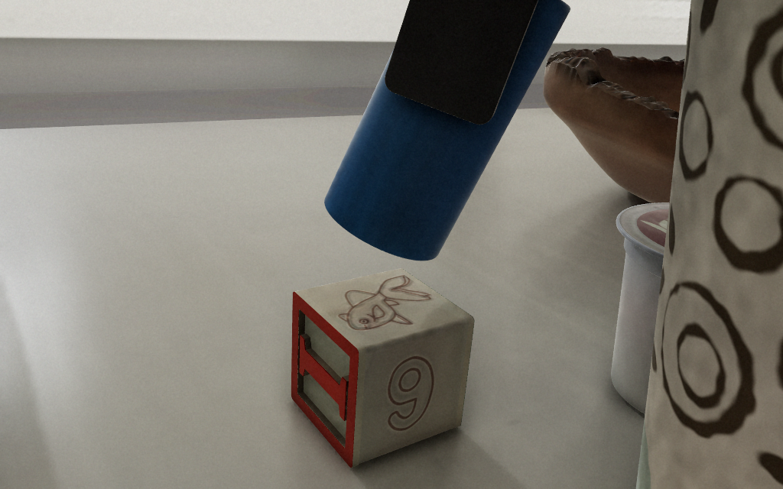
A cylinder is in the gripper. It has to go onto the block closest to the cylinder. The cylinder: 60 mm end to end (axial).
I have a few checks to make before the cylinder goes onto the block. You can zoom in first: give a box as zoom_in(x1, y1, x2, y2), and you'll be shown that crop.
zoom_in(260, 100, 590, 430)
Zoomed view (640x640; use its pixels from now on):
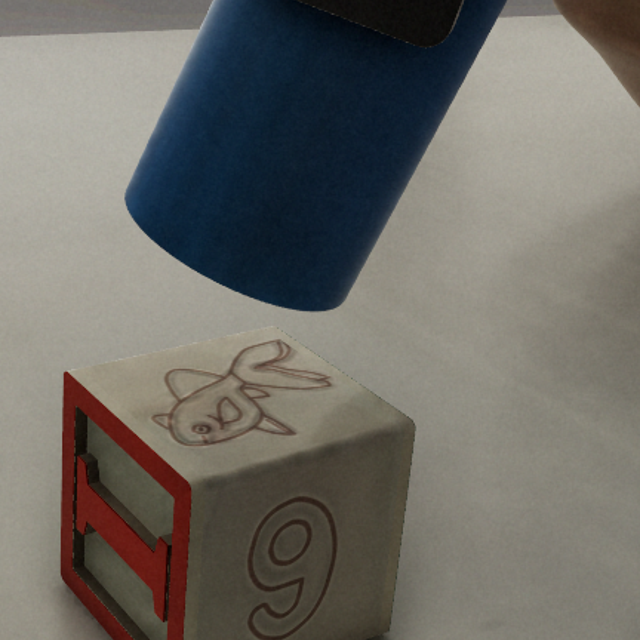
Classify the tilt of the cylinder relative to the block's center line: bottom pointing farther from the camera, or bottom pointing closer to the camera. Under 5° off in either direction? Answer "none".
none
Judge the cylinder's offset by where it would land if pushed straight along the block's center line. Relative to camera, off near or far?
Far
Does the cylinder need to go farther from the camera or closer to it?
Closer to the camera, by 9.8 mm.
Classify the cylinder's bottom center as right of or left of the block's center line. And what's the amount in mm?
1.3 mm left
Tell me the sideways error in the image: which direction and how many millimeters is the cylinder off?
Left, 1.3 mm
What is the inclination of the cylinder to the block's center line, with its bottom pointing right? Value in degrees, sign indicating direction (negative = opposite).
-22
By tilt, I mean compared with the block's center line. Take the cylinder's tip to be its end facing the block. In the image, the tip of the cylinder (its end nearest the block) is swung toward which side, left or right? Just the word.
left
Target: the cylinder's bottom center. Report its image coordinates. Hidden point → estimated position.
(235, 246)
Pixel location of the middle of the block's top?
(236, 393)
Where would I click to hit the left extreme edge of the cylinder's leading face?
(123, 195)
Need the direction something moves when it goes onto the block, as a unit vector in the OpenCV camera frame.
[-0.07, 0.92, 0.38]
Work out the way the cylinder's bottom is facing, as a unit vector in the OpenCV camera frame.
[-0.43, 0.84, 0.34]
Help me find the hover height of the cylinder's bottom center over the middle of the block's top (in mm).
14.6
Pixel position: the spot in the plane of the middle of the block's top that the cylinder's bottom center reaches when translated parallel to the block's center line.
(227, 356)
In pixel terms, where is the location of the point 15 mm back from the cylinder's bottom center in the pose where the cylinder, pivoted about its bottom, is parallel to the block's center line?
(243, 124)
